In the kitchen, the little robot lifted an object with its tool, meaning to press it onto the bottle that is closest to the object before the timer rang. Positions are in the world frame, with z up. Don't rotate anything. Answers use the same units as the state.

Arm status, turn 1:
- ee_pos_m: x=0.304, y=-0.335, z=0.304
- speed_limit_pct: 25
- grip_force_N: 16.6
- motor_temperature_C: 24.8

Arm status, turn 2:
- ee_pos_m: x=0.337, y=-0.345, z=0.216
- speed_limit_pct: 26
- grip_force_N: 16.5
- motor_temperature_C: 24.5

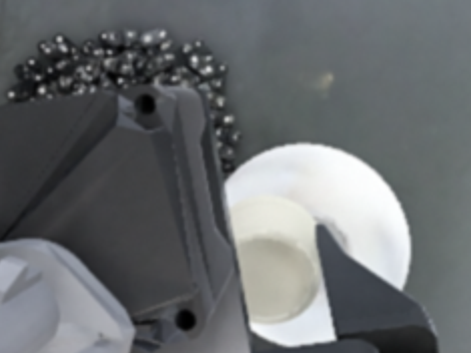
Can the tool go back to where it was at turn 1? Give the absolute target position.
x=0.304, y=-0.335, z=0.304
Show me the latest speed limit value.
26%
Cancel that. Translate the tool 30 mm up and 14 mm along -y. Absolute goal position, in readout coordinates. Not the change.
x=0.337, y=-0.359, z=0.246
